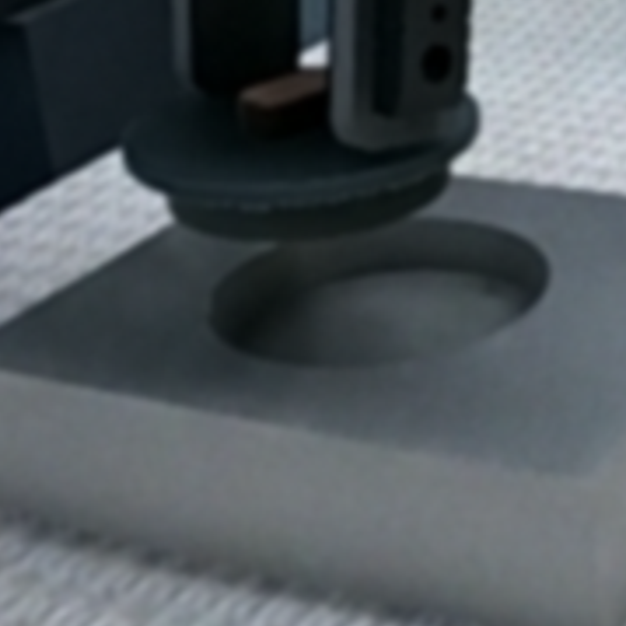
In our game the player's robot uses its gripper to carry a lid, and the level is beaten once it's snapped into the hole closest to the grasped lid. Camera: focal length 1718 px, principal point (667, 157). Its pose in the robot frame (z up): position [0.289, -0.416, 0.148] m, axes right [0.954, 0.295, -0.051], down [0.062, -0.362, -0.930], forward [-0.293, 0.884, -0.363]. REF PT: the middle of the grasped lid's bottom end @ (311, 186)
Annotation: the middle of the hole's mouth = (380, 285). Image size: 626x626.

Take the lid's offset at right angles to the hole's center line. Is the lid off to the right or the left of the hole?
It's off to the left.

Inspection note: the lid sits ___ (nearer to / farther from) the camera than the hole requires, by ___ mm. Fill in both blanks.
Nearer to, 7.1 mm

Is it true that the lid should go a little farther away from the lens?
Yes

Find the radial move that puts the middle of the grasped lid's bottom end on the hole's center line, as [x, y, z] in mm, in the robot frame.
[5.0, 11.1, 0.0]

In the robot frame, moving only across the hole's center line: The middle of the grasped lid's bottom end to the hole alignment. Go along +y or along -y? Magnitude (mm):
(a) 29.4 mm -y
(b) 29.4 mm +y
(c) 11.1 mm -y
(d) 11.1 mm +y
d

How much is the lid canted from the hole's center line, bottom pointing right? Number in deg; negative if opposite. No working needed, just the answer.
-1

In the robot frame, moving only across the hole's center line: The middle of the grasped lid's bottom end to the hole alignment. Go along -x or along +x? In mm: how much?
5.0 mm +x

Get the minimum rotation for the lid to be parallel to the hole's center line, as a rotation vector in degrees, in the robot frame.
[0, -1, 0]
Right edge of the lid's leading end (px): (451, 171)
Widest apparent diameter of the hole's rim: 347 px
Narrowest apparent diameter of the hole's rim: 143 px
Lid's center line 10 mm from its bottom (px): (304, 133)
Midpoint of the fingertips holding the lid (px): (312, 77)
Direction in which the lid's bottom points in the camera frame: [0.03, 0.93, 0.36]
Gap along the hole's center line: 24.0 mm
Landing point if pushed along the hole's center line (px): (327, 309)
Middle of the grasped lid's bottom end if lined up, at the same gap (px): (365, 165)
